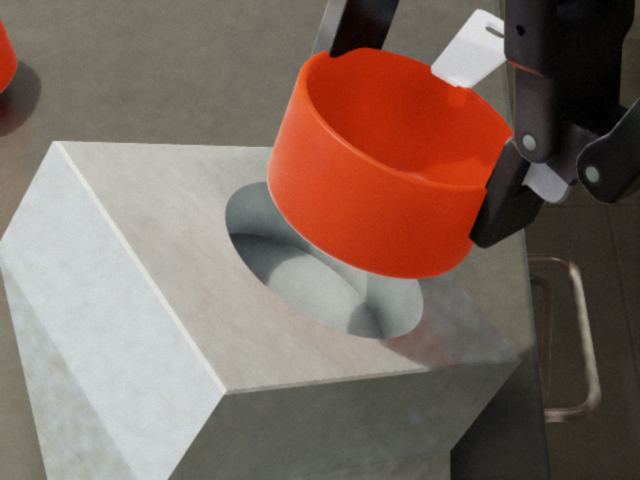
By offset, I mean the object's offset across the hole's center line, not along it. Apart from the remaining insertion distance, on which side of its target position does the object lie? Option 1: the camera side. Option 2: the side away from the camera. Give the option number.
1

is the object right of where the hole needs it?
yes

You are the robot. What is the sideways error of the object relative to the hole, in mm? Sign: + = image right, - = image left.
+2.3 mm

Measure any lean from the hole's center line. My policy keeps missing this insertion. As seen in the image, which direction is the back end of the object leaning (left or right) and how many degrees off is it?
Left, 7 degrees

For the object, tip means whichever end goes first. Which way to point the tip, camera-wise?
Toward the camera.

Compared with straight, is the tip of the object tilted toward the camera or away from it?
The tip is tilted 4° away from the camera.
